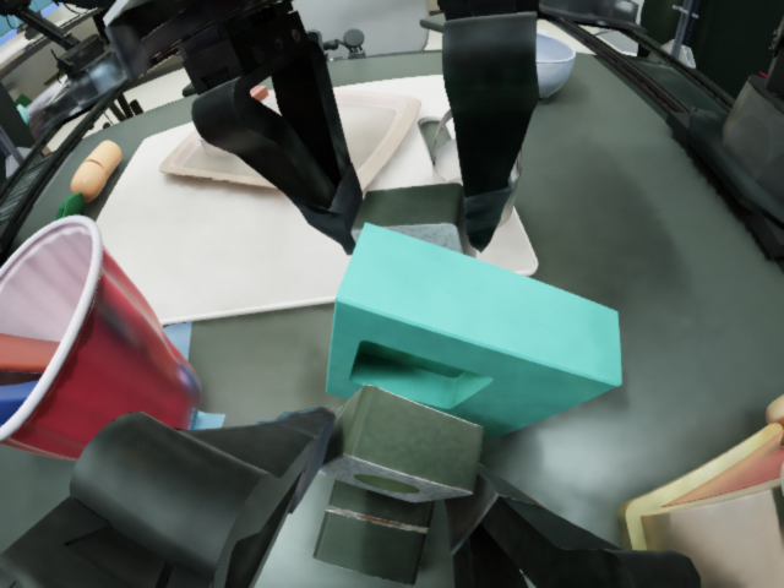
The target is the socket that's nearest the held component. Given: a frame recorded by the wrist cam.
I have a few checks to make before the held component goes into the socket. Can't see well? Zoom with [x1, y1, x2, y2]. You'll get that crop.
[290, 310, 550, 570]
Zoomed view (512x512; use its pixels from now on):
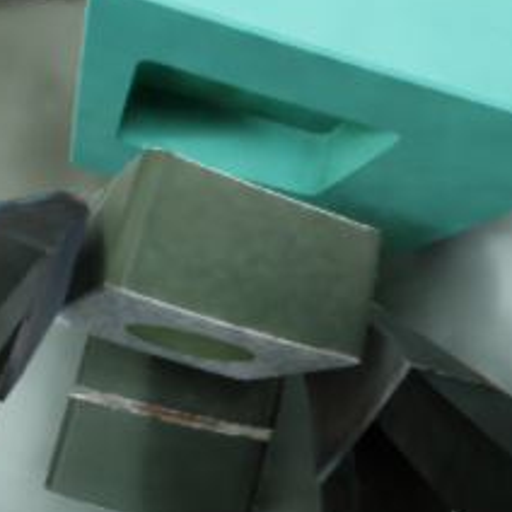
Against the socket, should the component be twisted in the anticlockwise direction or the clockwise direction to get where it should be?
anticlockwise
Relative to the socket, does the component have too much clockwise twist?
Yes.
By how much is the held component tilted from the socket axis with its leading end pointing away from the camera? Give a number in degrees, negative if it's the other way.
7
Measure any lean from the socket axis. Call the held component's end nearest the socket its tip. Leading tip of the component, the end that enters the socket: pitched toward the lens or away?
Away
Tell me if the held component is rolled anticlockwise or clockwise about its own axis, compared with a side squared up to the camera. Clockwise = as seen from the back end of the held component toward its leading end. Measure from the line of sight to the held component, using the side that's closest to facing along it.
Clockwise
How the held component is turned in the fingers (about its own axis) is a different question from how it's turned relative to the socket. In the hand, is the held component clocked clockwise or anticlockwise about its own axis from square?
Clockwise
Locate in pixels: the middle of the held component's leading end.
(220, 216)
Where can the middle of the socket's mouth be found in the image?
(241, 140)
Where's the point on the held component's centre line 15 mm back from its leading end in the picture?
(198, 305)
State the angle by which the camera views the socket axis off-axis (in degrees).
70
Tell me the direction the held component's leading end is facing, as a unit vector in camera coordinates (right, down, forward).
[0.23, -0.74, 0.63]
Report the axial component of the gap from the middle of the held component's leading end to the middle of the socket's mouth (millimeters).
13.3
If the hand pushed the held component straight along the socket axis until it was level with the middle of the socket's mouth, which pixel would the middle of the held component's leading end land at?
(239, 139)
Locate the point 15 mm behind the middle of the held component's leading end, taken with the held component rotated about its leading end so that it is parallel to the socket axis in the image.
(197, 307)
